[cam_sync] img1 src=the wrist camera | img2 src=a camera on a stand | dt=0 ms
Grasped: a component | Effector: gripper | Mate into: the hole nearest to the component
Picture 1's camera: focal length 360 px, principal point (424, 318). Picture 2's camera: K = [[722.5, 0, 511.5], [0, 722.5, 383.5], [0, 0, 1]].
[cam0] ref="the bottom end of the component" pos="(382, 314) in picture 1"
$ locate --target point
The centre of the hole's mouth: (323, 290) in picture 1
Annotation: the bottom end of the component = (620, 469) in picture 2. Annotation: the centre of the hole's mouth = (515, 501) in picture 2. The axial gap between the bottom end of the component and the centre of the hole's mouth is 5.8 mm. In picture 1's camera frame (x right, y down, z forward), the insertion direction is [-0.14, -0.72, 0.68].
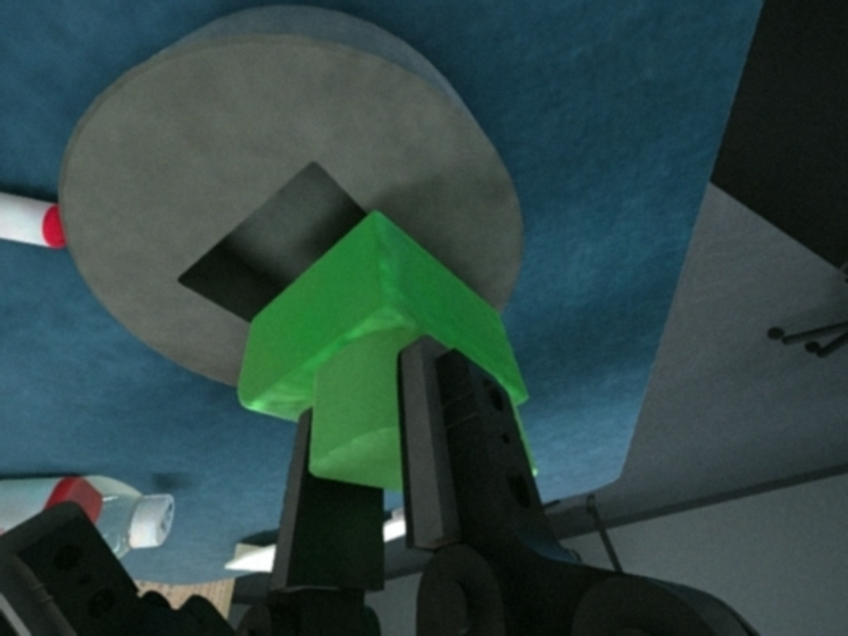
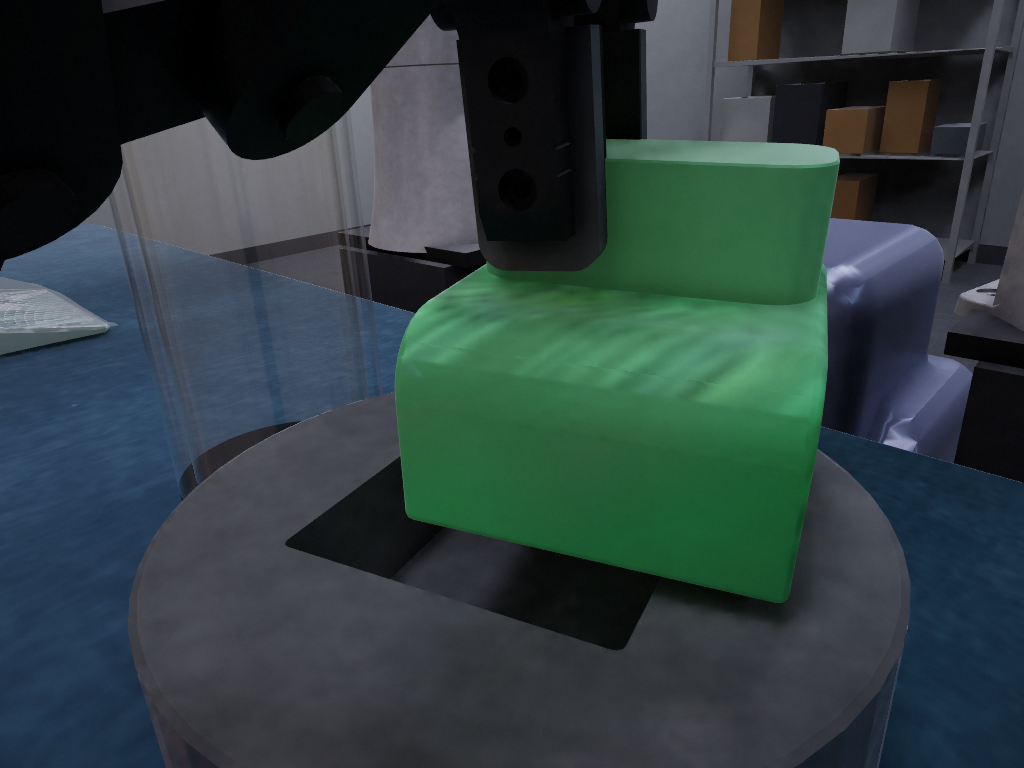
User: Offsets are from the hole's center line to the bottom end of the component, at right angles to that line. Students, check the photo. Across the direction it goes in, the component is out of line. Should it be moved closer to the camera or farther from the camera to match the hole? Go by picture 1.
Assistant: Closer
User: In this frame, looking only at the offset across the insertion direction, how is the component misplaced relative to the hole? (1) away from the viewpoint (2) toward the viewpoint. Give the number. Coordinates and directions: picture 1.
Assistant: 1
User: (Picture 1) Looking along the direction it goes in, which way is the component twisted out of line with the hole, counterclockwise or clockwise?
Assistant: It's twisted 6° counterclockwise out of line.
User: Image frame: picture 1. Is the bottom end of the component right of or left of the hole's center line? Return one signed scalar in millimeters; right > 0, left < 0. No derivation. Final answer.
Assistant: 20.2
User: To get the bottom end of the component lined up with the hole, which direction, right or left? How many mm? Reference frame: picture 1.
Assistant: Left, 20.2 mm
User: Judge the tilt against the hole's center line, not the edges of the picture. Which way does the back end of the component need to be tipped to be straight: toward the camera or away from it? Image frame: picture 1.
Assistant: The back end needs to be tipped toward the camera.
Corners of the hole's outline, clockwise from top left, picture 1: (174, 280), (313, 158), (448, 298), (330, 368)
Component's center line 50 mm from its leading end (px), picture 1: (394, 454)
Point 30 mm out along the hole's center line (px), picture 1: (318, 359)
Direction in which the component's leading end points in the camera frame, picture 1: [-0.14, -0.76, 0.64]
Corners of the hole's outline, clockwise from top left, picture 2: (280, 545), (454, 415), (717, 464), (622, 653)
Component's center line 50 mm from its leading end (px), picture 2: (635, 216)
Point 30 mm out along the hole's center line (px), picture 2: (508, 361)
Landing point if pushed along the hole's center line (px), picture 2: (620, 495)
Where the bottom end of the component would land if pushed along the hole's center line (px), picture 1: (381, 303)
